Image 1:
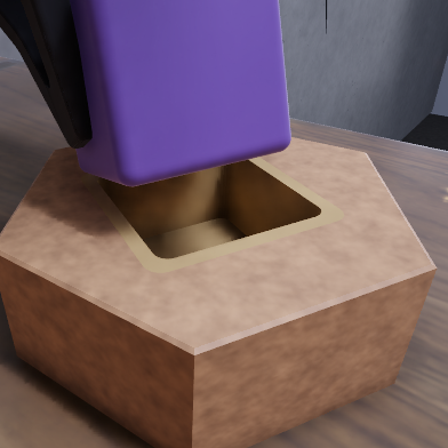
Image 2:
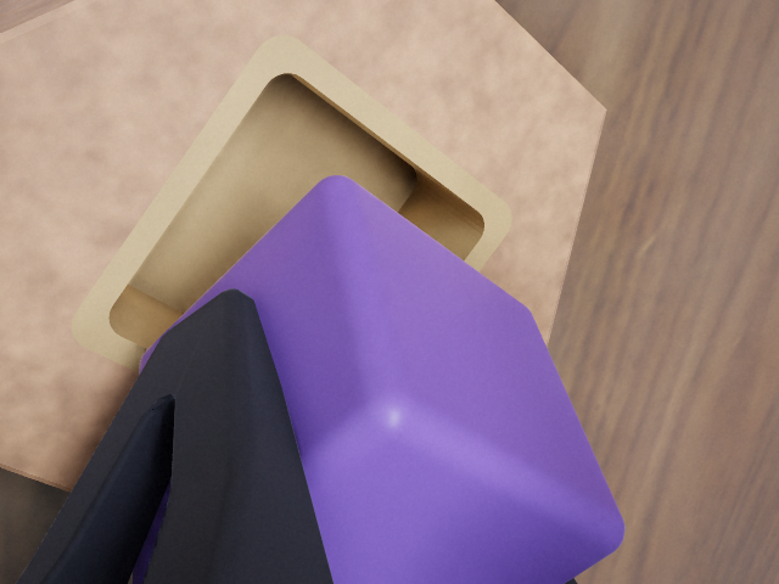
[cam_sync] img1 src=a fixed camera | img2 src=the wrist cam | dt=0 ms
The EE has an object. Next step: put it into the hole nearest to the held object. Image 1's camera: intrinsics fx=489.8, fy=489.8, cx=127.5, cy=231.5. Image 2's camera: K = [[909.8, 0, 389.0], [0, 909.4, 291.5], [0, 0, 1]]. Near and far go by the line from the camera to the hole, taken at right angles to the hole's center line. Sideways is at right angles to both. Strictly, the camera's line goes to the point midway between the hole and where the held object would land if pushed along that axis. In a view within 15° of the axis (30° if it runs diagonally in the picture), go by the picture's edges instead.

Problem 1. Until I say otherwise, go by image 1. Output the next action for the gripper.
Swing the object's tail end 9° right and 17° toward the camera, pivoting on its leading end. Move the object 6.3 mm right and 1.0 mm toward the camera. Then guide it straight in.
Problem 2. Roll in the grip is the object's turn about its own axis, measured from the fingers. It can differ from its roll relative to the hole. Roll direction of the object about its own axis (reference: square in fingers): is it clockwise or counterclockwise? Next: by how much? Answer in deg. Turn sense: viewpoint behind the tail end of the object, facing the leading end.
counterclockwise, 1°
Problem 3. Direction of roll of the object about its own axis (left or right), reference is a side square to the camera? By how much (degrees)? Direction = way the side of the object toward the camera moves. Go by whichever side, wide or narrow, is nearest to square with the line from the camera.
right, 23°
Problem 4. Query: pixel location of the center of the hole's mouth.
x=200, y=193
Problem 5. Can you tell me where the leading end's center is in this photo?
x=176, y=163
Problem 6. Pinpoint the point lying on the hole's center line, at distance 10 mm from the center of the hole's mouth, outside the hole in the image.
x=201, y=158
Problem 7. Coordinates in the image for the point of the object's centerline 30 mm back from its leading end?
x=157, y=38
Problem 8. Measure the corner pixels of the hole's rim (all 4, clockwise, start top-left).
x=94, y=177, x=229, y=146, x=327, y=213, x=159, y=262
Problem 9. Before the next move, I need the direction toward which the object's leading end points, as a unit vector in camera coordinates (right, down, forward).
[0.18, 0.95, 0.26]
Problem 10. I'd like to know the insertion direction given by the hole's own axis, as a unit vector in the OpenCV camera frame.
[0.06, 0.83, 0.55]
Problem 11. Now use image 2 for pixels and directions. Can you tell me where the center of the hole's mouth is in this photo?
x=310, y=270
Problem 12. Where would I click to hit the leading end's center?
x=339, y=329
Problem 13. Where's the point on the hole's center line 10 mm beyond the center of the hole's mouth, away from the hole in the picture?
x=333, y=297
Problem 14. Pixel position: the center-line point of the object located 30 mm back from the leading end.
x=374, y=499
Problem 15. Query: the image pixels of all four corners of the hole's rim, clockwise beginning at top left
x=282, y=62, x=492, y=222, x=332, y=437, x=98, y=325
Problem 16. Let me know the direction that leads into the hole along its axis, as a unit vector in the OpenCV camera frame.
[-0.40, -0.40, 0.82]
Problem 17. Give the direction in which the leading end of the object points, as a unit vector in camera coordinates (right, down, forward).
[-0.18, -0.65, 0.74]
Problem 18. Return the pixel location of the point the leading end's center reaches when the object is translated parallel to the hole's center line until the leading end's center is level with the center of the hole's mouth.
x=320, y=306
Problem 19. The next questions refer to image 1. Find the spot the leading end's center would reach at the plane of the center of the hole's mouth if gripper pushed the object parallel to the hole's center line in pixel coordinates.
x=176, y=191
